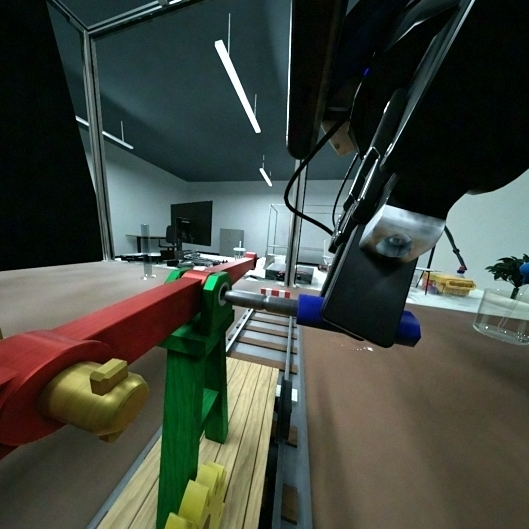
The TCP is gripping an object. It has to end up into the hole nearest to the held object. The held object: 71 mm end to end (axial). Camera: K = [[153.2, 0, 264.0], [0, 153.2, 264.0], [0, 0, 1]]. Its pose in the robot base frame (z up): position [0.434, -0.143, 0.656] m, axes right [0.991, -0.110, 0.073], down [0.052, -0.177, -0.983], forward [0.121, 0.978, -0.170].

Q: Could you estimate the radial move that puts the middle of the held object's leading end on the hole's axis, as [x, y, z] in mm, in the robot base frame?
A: [2.4, 7.6, -2.6]
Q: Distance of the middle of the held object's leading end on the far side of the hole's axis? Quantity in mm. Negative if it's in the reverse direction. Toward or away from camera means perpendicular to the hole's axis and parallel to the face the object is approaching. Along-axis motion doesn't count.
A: -8.3
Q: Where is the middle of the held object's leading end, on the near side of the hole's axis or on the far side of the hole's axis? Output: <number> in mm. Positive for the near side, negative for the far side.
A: 8.3
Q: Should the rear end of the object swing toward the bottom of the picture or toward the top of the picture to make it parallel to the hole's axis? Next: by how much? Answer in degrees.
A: 1° up
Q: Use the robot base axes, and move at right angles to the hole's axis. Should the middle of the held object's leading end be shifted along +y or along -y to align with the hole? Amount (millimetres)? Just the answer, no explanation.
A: 7.6 mm +y
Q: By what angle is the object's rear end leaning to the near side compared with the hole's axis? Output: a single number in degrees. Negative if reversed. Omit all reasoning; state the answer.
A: -1
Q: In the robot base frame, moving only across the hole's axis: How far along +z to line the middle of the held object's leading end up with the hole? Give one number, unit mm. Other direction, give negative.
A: -2.6
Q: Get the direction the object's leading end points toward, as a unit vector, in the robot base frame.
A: [-0.95, 0.30, 0.03]
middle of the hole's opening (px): (223, 293)
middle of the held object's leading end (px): (226, 295)
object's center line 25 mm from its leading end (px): (281, 305)
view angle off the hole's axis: 66°
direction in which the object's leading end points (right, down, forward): [-0.98, -0.13, 0.17]
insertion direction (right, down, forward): [-0.98, -0.11, 0.18]
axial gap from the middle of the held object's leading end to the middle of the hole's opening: 5.1 mm
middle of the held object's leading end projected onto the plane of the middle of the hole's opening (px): (216, 294)
